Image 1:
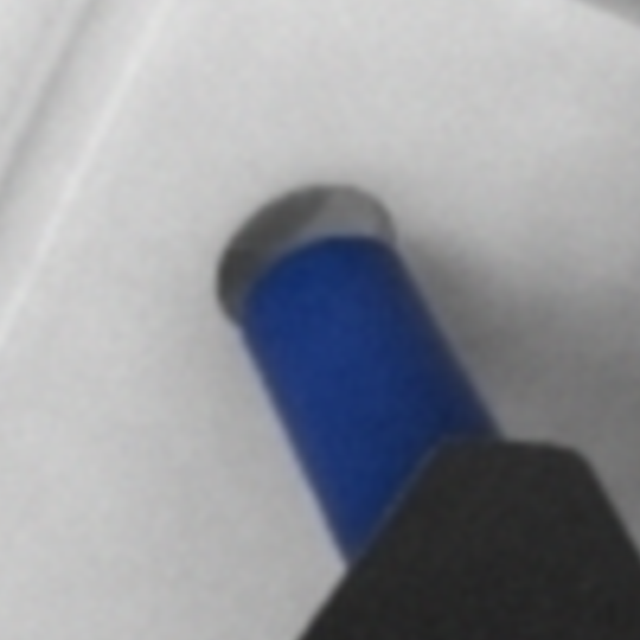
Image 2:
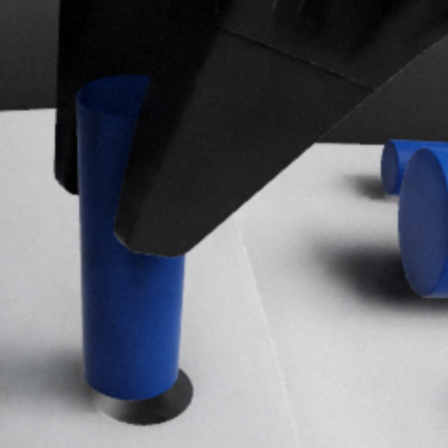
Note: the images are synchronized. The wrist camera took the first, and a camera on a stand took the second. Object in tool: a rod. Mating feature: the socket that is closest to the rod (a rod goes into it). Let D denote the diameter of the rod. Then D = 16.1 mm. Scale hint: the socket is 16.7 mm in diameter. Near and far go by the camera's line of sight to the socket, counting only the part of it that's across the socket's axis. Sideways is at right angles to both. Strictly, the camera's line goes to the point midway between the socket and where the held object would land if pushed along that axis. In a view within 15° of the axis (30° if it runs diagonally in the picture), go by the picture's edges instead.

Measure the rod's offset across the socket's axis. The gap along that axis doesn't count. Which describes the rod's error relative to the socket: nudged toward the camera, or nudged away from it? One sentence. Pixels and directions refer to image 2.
It's nudged away from the camera.

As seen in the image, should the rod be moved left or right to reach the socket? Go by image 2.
Right

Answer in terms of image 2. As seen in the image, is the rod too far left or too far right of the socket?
Too far left

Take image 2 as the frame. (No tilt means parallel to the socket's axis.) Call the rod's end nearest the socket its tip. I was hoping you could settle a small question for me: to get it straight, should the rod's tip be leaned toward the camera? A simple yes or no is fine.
No

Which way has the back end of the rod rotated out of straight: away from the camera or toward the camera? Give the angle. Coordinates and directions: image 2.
Away from the camera, 2°
